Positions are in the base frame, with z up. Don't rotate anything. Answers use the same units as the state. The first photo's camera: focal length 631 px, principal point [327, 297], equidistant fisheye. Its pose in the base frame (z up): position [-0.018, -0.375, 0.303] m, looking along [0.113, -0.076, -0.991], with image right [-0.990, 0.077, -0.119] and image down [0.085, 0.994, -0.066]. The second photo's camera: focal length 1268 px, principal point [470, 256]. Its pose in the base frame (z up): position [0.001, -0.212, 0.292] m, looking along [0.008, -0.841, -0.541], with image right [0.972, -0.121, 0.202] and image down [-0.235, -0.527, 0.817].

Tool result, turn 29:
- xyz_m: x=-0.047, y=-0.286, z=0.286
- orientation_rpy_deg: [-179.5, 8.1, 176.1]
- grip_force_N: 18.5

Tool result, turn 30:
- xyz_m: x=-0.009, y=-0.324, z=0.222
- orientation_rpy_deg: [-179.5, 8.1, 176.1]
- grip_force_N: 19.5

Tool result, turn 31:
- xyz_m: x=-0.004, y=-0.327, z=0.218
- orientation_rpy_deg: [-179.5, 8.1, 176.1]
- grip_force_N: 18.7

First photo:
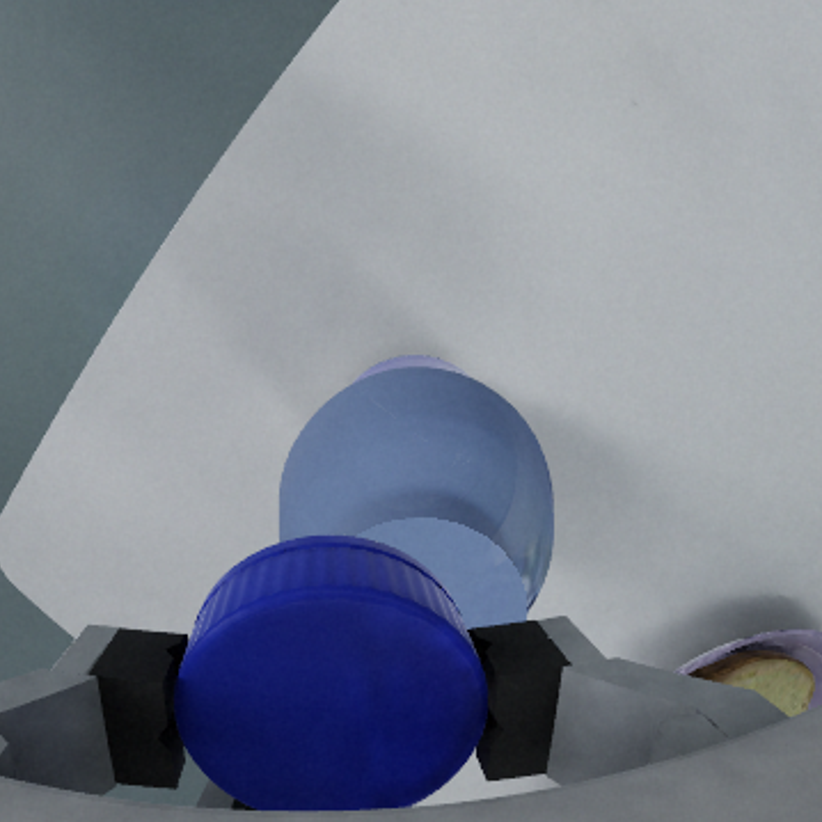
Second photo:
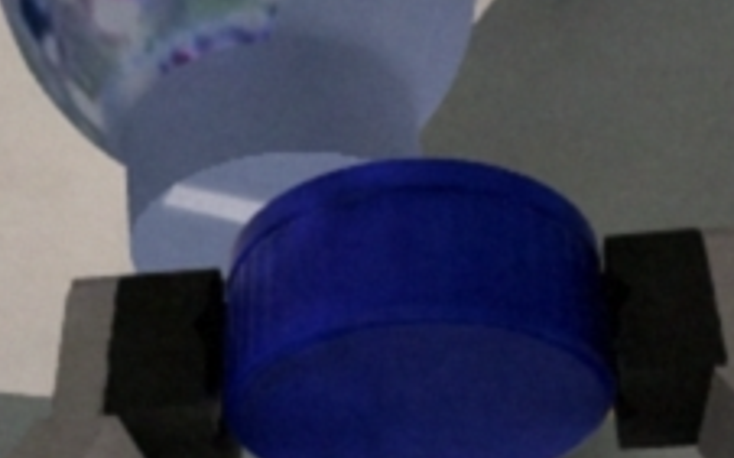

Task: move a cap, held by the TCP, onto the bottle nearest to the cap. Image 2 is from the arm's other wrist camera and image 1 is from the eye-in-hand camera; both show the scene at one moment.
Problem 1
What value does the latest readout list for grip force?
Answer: 18.7 N

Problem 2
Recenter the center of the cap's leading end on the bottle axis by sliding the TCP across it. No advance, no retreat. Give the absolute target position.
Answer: x=-0.018, y=-0.329, z=0.218

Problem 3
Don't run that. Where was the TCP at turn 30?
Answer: x=-0.009, y=-0.324, z=0.222
